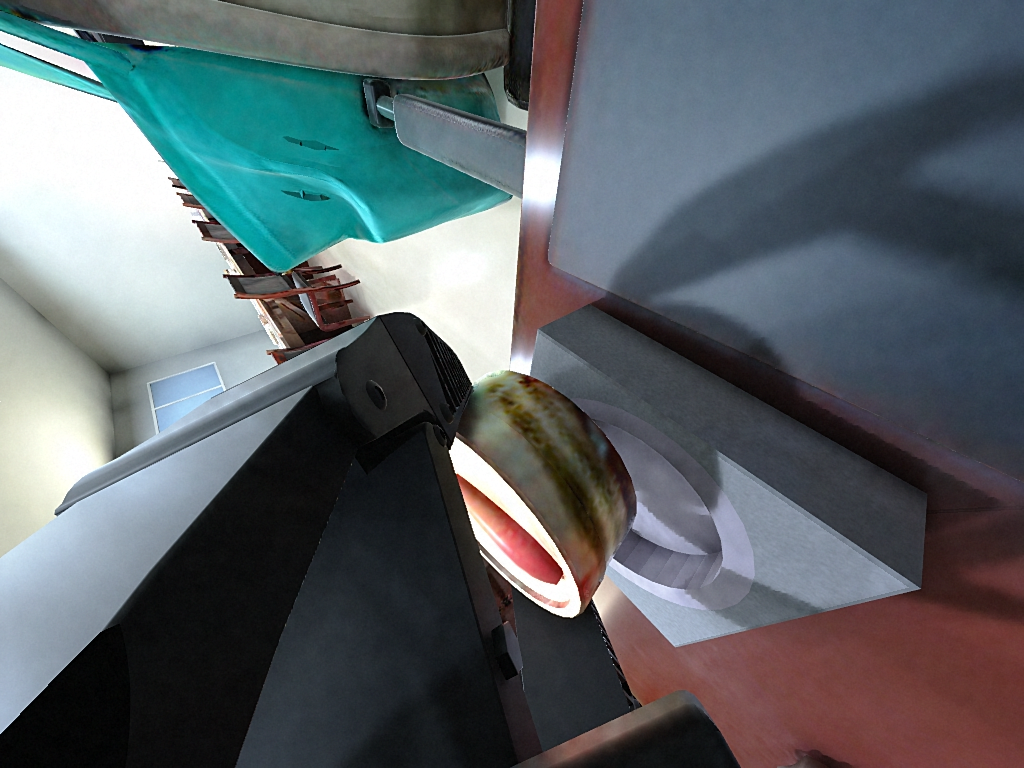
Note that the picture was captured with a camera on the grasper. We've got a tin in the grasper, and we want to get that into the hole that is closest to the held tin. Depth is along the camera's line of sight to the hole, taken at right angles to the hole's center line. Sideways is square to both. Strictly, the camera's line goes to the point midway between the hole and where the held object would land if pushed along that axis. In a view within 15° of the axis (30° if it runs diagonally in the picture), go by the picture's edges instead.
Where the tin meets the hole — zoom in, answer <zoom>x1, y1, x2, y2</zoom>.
<zoom>400, 160, 960, 720</zoom>
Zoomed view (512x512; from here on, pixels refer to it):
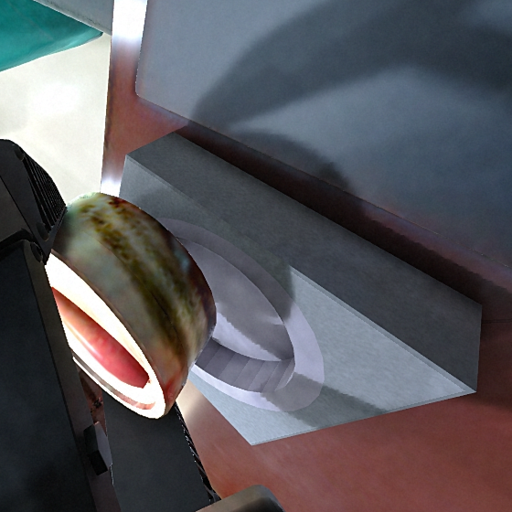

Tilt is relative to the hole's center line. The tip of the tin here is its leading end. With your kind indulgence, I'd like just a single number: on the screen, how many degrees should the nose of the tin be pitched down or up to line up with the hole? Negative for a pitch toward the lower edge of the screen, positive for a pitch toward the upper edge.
-6°

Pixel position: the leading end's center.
[129, 270]

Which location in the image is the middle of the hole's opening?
[194, 312]

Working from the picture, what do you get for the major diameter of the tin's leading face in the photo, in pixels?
193 px

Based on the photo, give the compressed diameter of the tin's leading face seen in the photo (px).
94 px

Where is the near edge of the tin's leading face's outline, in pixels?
[162, 221]

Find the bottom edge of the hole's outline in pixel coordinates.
[268, 392]

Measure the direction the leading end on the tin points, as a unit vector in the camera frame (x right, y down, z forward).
[0.67, -0.50, 0.55]

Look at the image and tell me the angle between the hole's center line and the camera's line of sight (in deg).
58°

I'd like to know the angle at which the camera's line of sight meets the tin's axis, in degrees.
61°

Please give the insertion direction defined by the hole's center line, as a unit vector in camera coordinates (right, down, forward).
[0.74, -0.43, 0.52]
